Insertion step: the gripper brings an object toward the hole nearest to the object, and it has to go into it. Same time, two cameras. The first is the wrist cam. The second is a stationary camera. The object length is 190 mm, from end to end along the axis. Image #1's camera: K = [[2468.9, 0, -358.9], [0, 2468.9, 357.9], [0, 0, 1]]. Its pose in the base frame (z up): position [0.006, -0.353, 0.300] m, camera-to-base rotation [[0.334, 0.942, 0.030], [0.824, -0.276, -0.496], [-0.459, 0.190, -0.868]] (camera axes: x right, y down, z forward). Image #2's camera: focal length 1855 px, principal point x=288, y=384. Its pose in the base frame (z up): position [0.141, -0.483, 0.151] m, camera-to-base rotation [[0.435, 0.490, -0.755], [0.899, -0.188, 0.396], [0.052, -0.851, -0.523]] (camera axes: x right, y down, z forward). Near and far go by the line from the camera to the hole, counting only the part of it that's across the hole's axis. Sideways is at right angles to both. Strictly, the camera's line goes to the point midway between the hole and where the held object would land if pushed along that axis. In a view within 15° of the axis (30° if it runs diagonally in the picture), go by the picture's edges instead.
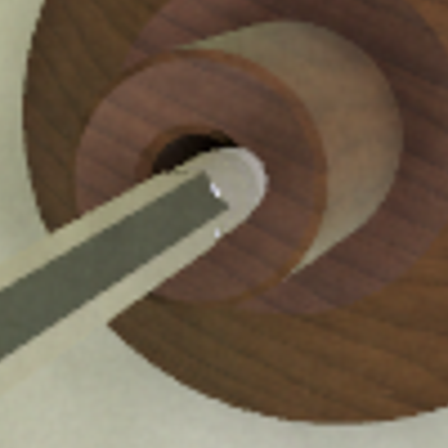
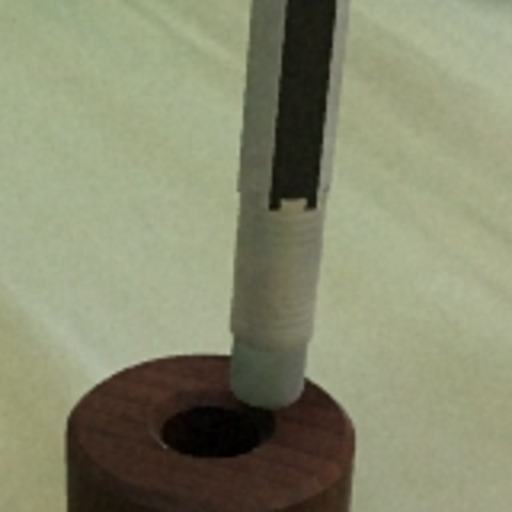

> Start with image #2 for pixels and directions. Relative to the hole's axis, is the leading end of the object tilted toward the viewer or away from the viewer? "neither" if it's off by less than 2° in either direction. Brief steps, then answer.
Leading end at x=265, y=393
30 mm back along its center line: x=294, y=78
If it were straight, that would be at x=282, y=77
The difference has a component of 1.0 px toward the viewer
At about 4.75 px/mm, that's 1.0 / 4.75 = 0.2 mm
Its back end leans asin(0.2 / 30) = 0° that way
So: neither
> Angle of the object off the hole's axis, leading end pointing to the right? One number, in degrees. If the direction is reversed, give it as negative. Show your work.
Leading end at x=265, y=393
30 mm back along its center line: x=294, y=78
If it were straight, that would be at x=282, y=77
The difference has a component of 11.4 px to the right
At about 12.41 px/mm, that's 11.4 / 12.41 = 0.9 mm
Its back end leans asin(0.9 / 30) = 2° that way, so its leading end points to the left
So: -2
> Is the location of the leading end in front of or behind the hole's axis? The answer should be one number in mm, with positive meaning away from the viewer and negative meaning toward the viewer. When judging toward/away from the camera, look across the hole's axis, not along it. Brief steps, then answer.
Image #2: leading end at x=265, y=393, hole at x=211, y=422
Image #1: leading end at x=234, y=180, hole at x=192, y=181
Let g be the gap along the axis, d the offset away from image #2's camera, and s the offset to the right in image #2
s ≈ 4.7 mm
In image #2 it looks 2.8 mm out along the axis: 0.84 g + 0.54 d - 0.01 s = 2.8
In image #1 it looks 1.6 mm across the axis (down is positive): -0.84 d + 0.55 s = 1.6
Solving: g = 2.6 mm, d = 1.2 mm
So: 1.2
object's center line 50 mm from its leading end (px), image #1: x=93, y=267
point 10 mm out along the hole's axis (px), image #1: x=164, y=194
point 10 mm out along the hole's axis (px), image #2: x=215, y=325
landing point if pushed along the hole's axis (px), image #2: x=264, y=418
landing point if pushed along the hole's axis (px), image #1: x=240, y=176
